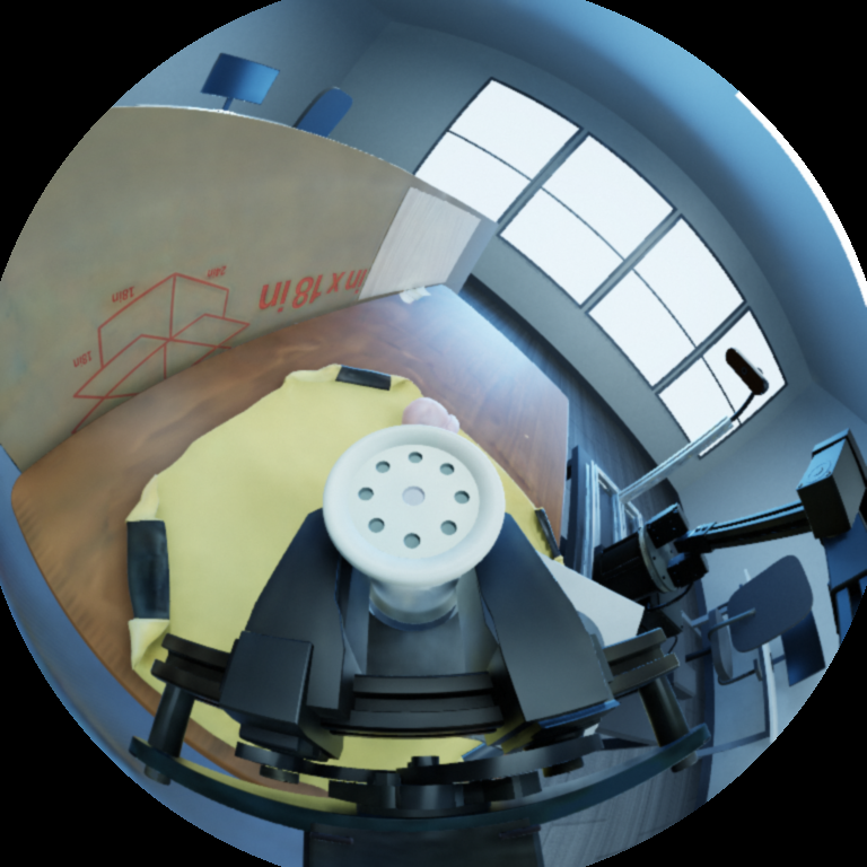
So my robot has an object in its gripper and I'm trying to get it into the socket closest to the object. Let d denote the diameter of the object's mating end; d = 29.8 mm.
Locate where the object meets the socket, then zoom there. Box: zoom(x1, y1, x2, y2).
zoom(260, 430, 490, 660)
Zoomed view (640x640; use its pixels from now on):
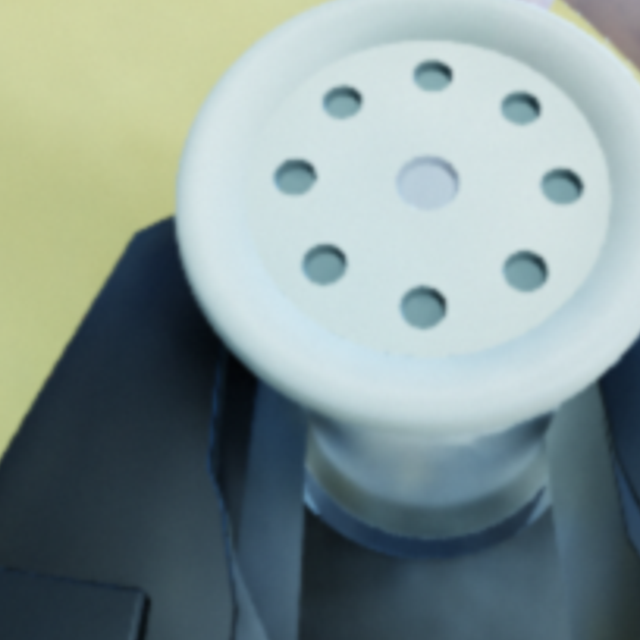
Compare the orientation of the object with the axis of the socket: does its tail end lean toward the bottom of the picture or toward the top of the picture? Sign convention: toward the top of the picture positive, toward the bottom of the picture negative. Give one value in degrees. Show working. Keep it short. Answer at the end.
Leading end at [430, 403]
30 mm back along its center line: [429, 299]
If it were straight, that would be at [437, 313]
The difference has a component of 13.2 px toward the top of the picture
At about 12.14 px/mm, that's 13.2 / 12.14 = 1.1 mm
Its tail end leans asin(1.1 / 30) = 2° that way, so its leading end points toward the bottom of the picture
Final answer: 2
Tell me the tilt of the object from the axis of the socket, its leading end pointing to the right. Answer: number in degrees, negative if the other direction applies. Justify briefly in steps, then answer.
Leading end at [430, 403]
30 mm back along its center line: [429, 299]
If it were straight, that would be at [437, 313]
The difference has a component of 9.1 px to the left
At about 13.15 px/mm, that's 9.1 / 13.15 = 0.7 mm
Its tail end leans asin(0.7 / 30) = 1° that way, so its leading end points to the right
Final answer: 1
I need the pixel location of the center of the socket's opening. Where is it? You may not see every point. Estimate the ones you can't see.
[427, 408]
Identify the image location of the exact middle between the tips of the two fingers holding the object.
[428, 299]
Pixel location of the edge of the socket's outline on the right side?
[582, 409]
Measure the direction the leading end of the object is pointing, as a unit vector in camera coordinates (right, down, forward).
[-0.05, 0.66, 0.75]
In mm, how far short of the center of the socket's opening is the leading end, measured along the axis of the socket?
Unclear from nearly end-on: about 0 to 10 mm. A side view would help.
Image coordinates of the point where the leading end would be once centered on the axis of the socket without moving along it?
[428, 405]
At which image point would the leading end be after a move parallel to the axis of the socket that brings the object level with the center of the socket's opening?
[430, 406]
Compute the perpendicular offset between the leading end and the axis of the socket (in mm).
0.4 mm
